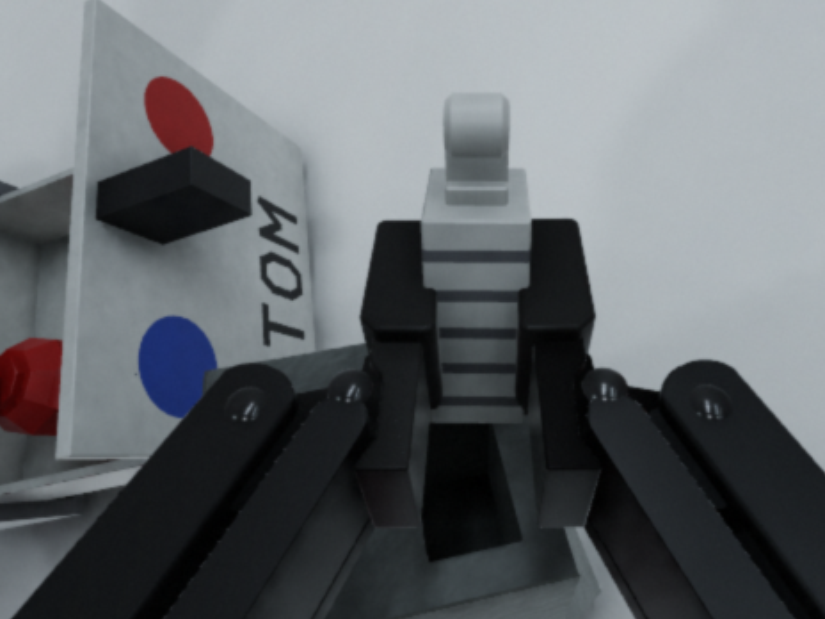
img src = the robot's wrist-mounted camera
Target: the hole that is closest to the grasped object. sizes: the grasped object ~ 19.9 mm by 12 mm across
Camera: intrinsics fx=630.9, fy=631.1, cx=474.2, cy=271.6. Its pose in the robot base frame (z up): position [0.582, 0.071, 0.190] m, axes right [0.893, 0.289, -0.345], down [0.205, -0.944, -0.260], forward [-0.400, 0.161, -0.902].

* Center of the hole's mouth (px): (460, 480)
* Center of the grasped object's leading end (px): (477, 371)
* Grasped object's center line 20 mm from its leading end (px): (477, 250)
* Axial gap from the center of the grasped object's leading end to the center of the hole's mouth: 0.0204 m
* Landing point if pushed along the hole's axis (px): (477, 441)
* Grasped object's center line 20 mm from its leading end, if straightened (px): (476, 275)
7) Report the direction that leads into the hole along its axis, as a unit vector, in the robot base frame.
[-0.15, -0.52, -0.84]
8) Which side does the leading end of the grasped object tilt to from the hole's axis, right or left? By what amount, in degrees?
1° left
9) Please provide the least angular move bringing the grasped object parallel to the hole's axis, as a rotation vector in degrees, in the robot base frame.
[12, 4, -5]
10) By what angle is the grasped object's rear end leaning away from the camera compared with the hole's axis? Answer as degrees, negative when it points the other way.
14
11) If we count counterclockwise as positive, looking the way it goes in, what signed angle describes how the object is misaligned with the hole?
-13°
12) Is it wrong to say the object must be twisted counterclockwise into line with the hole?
No
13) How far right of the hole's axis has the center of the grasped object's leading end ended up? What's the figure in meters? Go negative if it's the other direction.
0.0029
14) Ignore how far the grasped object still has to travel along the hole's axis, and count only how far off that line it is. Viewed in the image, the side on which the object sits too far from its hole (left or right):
Right
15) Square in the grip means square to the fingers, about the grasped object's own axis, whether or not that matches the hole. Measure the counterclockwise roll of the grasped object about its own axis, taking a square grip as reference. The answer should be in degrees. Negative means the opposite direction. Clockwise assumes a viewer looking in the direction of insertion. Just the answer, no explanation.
-1
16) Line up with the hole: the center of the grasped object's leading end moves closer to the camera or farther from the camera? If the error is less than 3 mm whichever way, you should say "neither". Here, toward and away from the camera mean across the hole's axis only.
Closer
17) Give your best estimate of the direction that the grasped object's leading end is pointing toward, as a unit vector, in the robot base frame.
[-0.05, -0.70, -0.71]
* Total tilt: 14°
